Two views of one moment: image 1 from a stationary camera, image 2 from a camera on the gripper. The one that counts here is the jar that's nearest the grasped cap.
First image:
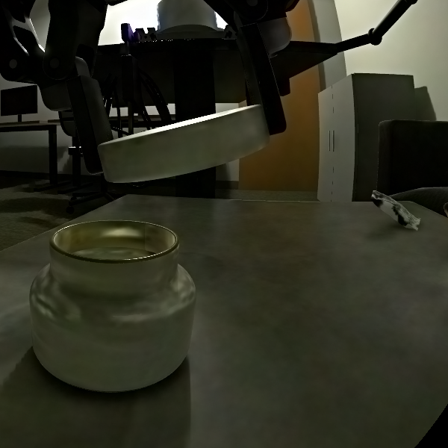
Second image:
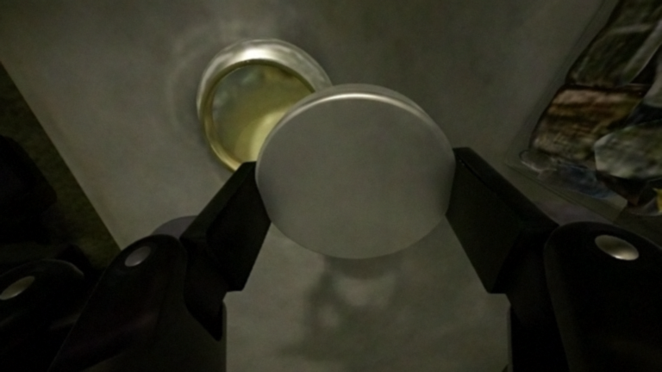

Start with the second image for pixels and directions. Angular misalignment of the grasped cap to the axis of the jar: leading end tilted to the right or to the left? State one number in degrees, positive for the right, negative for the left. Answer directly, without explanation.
12
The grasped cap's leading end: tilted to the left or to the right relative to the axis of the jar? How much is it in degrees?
12° right
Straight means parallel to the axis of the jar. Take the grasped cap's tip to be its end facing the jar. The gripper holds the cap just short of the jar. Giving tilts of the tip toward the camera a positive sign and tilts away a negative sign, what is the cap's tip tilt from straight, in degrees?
+6°
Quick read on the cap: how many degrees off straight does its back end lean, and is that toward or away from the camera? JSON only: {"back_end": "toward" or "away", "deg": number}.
{"back_end": "away", "deg": 6}
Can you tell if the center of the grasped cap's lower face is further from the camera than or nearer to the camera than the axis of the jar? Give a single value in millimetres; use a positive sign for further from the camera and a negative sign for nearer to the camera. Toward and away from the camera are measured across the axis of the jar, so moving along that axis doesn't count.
9.7
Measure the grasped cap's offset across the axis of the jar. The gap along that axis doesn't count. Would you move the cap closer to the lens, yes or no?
Yes
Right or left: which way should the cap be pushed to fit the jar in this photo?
It should be pushed to the left.
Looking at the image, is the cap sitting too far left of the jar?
No
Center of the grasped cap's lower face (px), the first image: (187, 158)
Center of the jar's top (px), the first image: (114, 236)
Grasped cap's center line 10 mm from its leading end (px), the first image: (181, 131)
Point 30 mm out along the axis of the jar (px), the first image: (114, 171)
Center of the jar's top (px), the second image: (266, 130)
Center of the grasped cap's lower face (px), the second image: (351, 176)
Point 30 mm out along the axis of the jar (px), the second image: (256, 151)
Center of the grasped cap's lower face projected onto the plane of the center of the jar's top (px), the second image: (336, 145)
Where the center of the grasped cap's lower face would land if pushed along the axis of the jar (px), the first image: (183, 252)
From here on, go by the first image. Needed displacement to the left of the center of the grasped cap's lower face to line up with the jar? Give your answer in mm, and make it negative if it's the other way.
29.7
